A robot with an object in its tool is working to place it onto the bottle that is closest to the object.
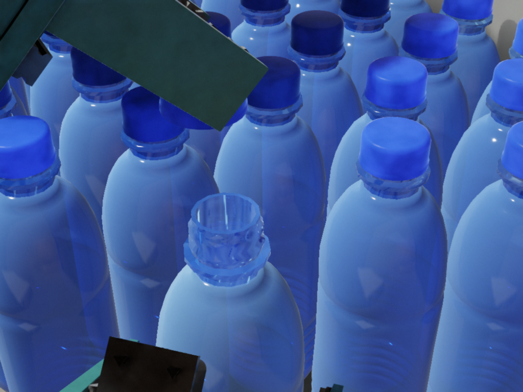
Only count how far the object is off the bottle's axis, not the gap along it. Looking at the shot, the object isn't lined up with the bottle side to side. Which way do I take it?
Right
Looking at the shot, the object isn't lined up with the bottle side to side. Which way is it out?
Left
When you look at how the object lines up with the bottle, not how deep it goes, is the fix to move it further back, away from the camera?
No
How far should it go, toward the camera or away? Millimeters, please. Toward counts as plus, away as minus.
+10.2 mm
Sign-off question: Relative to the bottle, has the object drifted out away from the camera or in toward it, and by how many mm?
Out away from the camera, 10.2 mm
